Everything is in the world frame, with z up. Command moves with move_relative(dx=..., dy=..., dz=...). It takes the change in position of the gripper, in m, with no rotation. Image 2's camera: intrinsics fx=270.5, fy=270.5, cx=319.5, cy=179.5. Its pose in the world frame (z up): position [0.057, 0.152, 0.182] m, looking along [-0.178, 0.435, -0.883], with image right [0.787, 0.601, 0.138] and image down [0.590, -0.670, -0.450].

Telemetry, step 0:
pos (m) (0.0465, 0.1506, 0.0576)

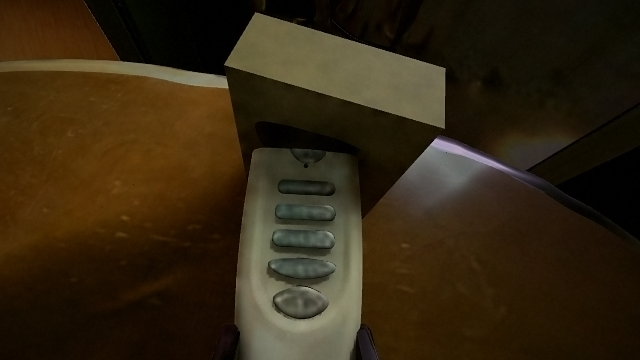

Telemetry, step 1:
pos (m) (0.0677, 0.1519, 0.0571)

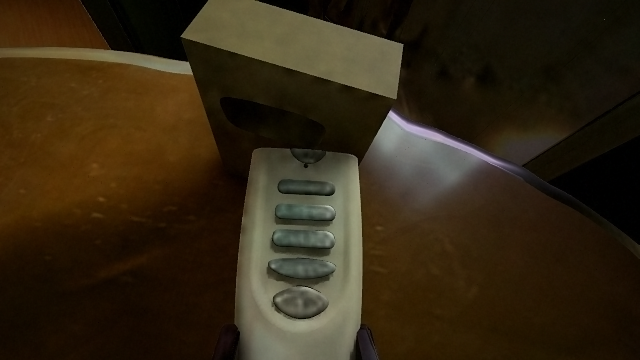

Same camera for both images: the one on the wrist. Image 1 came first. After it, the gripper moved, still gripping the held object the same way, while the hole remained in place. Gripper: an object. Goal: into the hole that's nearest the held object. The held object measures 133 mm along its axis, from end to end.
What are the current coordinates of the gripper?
(0.0677, 0.1519, 0.0571)
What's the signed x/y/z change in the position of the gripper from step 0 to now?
(0.0212, 0.0013, -0.0005)
